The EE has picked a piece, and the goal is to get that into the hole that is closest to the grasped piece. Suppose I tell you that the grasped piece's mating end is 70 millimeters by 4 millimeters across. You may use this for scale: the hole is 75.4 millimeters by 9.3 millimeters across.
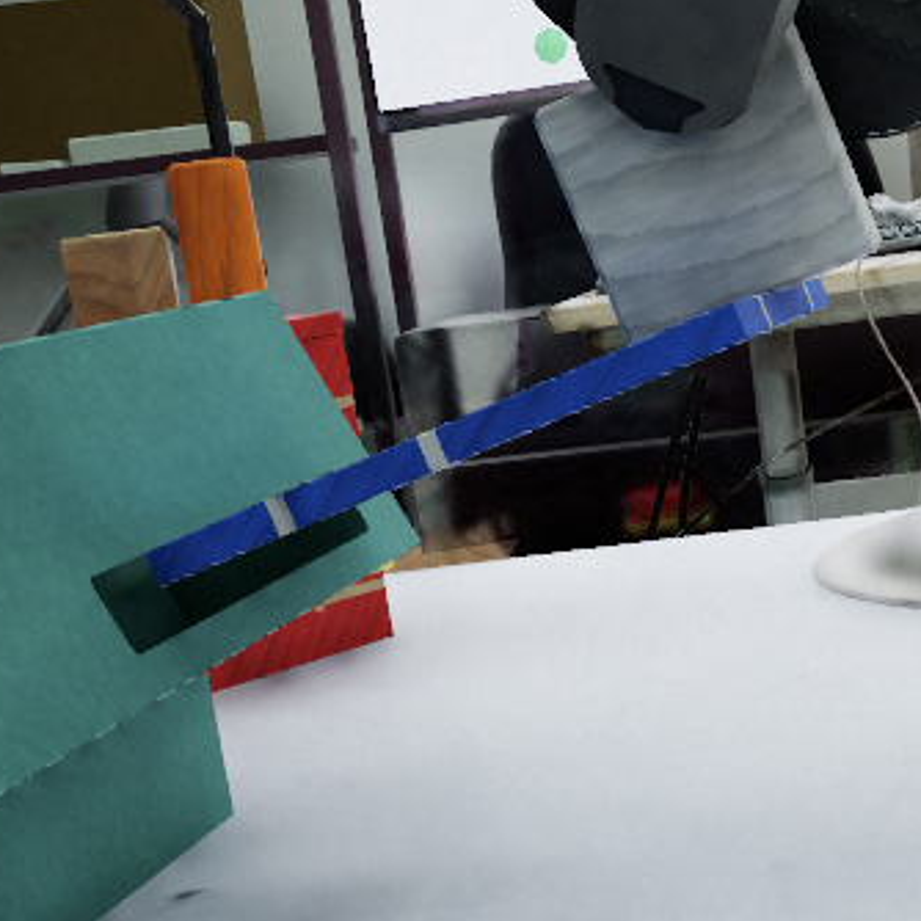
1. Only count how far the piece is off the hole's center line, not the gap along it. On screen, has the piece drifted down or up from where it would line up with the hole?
Up
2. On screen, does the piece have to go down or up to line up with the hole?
Down
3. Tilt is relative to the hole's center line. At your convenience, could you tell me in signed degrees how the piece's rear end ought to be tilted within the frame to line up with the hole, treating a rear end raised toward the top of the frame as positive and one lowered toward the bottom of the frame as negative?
+7°
